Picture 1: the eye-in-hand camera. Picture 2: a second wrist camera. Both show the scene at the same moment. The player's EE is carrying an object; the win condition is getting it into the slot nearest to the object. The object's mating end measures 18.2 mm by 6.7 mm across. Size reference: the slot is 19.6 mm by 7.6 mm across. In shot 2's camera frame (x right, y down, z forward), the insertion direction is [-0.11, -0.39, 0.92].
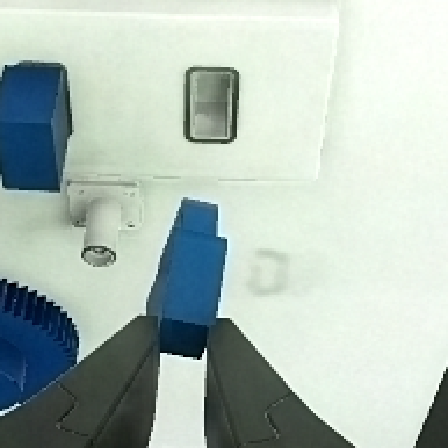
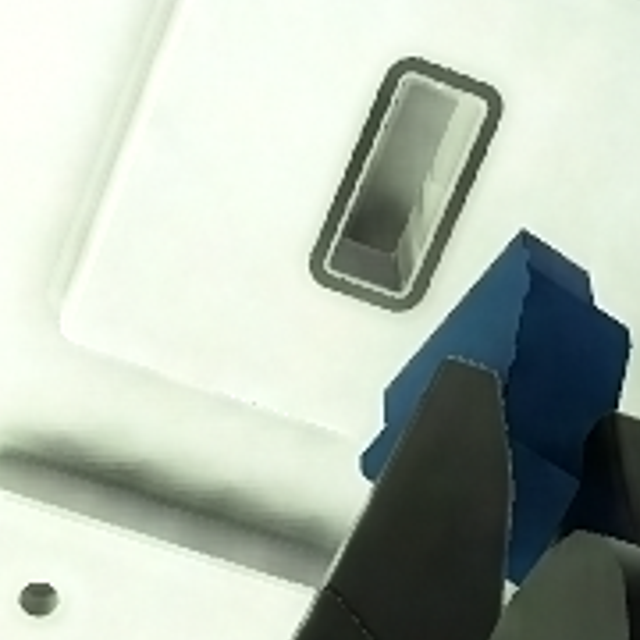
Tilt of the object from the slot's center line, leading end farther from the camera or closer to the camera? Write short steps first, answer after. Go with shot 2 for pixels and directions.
Leading end at (484, 333)
10 mm back along its center line: (493, 396)
If it were straight, that would be at (500, 381)
The difference has a component of 12.7 px farther from the camera
At about 12.11 px/mm, that's 12.7 / 12.11 = 1.0 mm
Its rear end leans asin(1.0 / 10) = 6° that way, so its leading end points closer to the camera
Answer: closer

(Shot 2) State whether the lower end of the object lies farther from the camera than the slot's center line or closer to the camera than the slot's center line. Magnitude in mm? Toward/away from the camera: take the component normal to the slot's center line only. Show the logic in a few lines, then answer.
Shot 2: leading end at (484, 333), slot at (405, 187)
Shot 1: leading end at (187, 234), slot at (211, 106)
Let g be the gap along the axis, d the offset away from shot 2's camera, and s the offset to the right in shot 2
s ≈ 2.9 mm
In shot 2 it looks 12.7 mm out along the axis: 0.32 g + 0.95 d - 0.02 s = 12.7
In shot 1 it looks 24.4 mm out along the axis: 0.72 g - 0.54 d + 0.43 s = 24.4
Solving: g = 33.7 mm, d = 2.1 mm
Answer: 2.1 mm farther

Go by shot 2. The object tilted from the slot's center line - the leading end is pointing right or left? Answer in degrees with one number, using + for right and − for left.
+5

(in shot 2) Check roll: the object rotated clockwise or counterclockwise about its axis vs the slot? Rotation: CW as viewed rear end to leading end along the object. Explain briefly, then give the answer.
Across its leading end, its midline runs from (451, 311) to (518, 354)
Matched to the slot, that would run from (445, 319) to (523, 346)
So it's rolled about 14° clockwise
Answer: clockwise
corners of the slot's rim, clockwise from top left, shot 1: (193, 72), (230, 74), (227, 138), (192, 137)
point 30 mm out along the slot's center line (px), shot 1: (207, 219)
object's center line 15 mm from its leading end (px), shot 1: (184, 292)
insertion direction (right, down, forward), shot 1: [0.06, -0.62, 0.78]
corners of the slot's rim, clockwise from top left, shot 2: (407, 75), (485, 104), (403, 295), (327, 268)
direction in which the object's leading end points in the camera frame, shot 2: [-0.06, -0.50, 0.87]
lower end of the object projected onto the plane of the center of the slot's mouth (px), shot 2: (442, 198)
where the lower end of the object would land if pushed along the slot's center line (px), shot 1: (194, 106)
